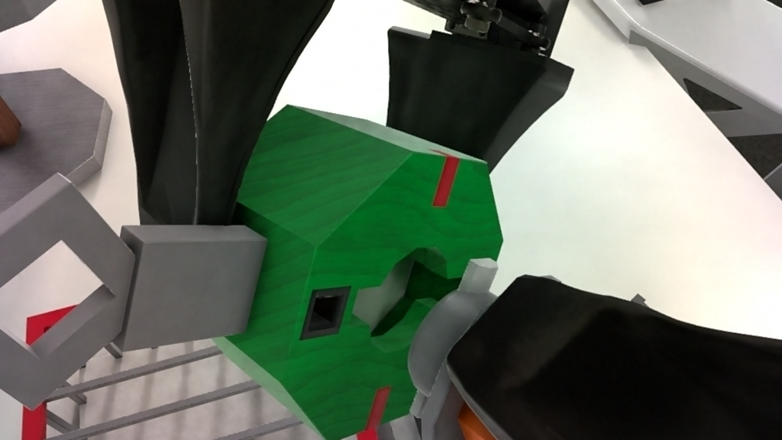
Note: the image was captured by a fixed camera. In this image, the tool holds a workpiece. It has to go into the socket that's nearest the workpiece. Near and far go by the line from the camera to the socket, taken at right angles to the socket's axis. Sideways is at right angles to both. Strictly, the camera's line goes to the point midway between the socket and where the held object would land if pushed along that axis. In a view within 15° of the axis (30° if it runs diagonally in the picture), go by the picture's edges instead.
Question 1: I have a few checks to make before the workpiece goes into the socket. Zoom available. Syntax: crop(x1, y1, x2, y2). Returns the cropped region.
crop(240, 90, 570, 420)
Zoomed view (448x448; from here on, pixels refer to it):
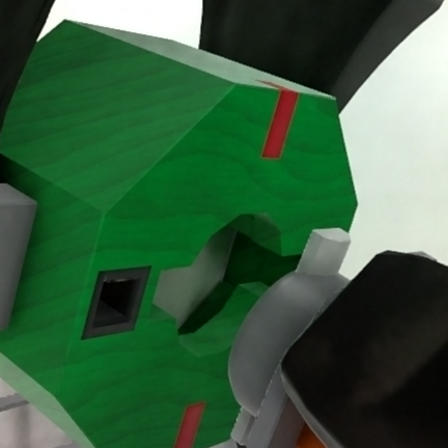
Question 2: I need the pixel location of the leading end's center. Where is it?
(278, 329)
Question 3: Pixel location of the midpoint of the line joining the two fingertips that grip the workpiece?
(358, 399)
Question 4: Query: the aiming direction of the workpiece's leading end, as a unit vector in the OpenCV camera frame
[-0.68, -0.42, 0.60]
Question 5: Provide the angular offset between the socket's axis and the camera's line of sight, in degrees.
58.2 deg
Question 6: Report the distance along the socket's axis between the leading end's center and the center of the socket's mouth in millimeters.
14 mm
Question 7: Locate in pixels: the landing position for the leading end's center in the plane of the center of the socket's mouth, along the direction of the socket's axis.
(209, 289)
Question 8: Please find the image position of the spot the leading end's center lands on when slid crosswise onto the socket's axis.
(298, 323)
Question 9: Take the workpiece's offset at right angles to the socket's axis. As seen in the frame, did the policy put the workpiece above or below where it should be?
Below
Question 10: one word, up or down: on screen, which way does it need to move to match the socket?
up
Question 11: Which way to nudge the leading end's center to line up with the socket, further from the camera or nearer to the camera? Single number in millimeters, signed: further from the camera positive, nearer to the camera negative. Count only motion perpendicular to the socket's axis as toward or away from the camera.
5
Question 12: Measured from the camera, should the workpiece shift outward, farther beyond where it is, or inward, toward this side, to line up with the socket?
Outward
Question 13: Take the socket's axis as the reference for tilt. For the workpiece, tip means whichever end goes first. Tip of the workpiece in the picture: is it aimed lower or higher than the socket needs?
higher
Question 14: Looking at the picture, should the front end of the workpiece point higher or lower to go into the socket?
lower
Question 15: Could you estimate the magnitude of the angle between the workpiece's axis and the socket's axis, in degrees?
4.8 deg
